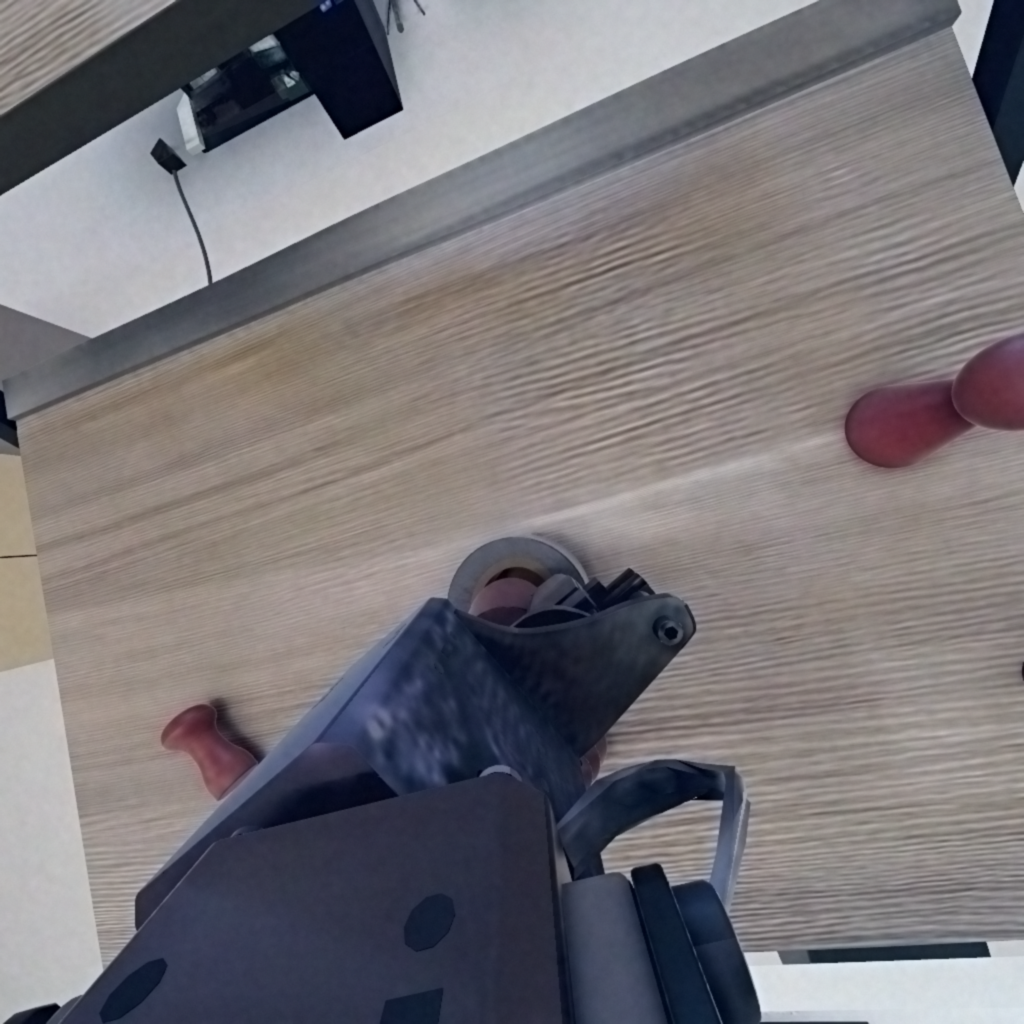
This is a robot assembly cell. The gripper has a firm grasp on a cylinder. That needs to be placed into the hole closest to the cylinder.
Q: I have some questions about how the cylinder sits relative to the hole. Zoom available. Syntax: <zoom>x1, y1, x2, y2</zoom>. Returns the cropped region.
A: <zoom>410, 540, 610, 740</zoom>
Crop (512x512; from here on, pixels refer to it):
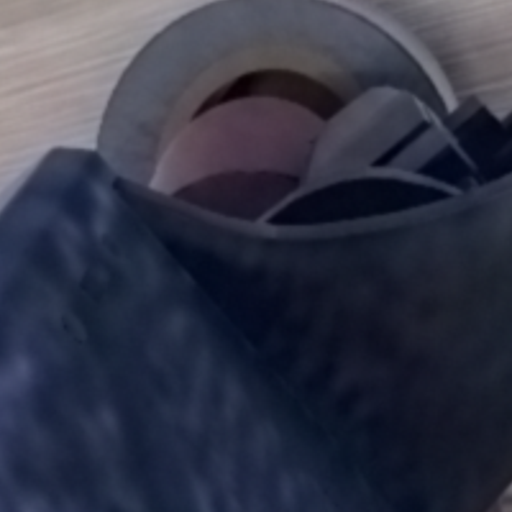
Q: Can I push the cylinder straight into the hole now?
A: Not yet. Tilt the cylinder's rear end 10° left and 5° toward the top of the picture, pivoting on its leading end. Move the cylinder 2.1 mm toward the top of the picture. Then guide it straight in.
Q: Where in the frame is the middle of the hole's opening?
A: (271, 182)
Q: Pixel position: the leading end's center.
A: (255, 214)
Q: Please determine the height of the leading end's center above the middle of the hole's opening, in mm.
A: 15.0 mm
